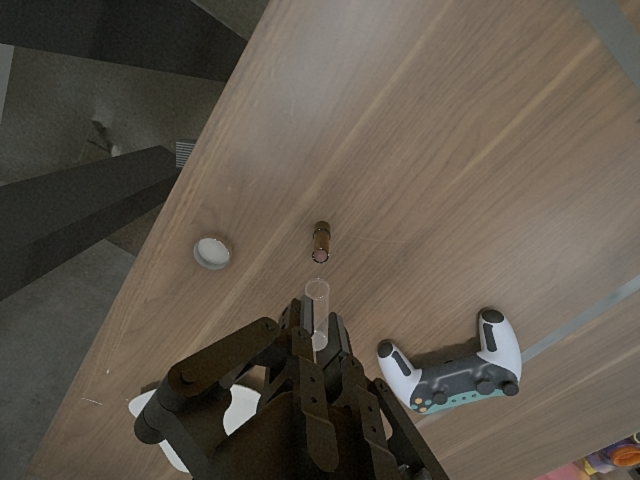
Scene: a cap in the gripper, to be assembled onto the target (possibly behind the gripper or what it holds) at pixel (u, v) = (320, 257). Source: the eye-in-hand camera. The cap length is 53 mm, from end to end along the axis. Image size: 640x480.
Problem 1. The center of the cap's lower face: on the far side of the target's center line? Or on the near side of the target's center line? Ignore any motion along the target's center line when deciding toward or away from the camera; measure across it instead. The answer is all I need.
far side
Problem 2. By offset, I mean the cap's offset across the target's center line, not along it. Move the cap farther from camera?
No
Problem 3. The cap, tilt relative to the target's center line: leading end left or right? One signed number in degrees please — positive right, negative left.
0
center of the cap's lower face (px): [317, 288]
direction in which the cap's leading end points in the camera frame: [0.04, -0.45, 0.89]
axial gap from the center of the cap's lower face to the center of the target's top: 33.8 mm
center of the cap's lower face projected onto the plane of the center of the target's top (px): [319, 264]
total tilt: 0 degrees
